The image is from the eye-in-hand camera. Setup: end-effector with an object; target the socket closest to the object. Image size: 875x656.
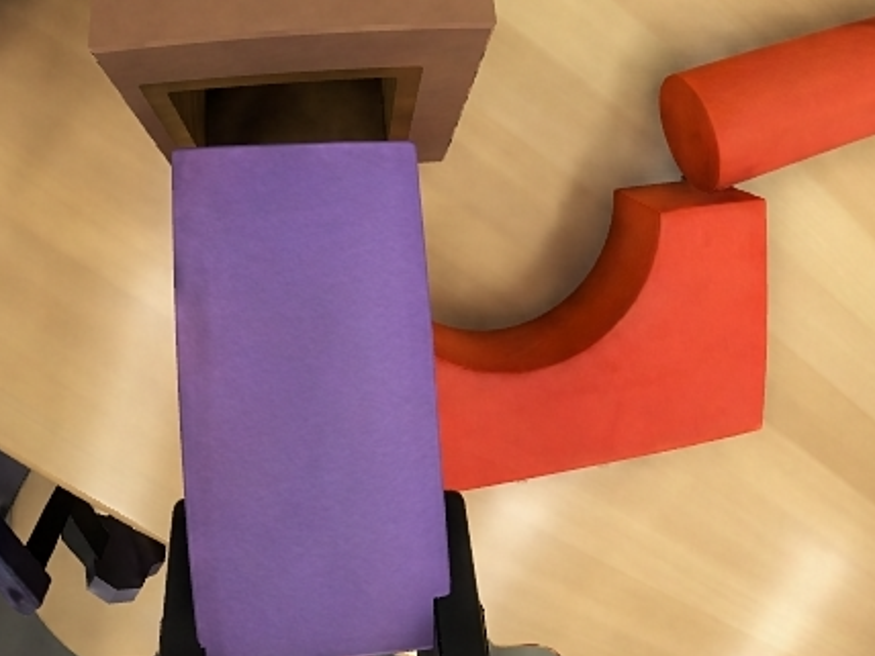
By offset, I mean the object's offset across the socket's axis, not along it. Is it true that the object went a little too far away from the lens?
No
